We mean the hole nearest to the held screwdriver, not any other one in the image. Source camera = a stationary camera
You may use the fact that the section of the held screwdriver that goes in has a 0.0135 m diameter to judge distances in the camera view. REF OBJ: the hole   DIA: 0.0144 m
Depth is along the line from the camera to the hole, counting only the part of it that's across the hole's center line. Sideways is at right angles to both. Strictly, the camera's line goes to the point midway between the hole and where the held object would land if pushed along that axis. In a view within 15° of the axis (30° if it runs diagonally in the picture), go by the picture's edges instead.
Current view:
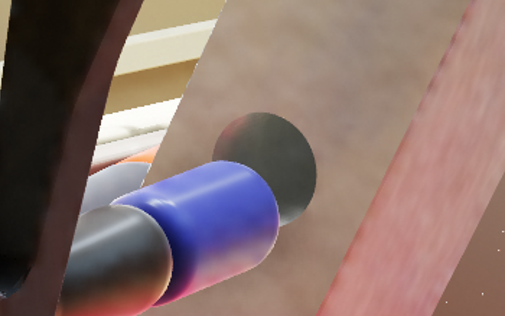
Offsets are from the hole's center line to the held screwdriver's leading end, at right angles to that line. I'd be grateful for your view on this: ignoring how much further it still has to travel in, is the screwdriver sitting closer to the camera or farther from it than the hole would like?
closer

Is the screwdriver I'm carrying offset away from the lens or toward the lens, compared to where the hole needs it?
It's offset toward the lens.

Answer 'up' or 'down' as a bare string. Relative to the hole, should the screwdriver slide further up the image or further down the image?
up
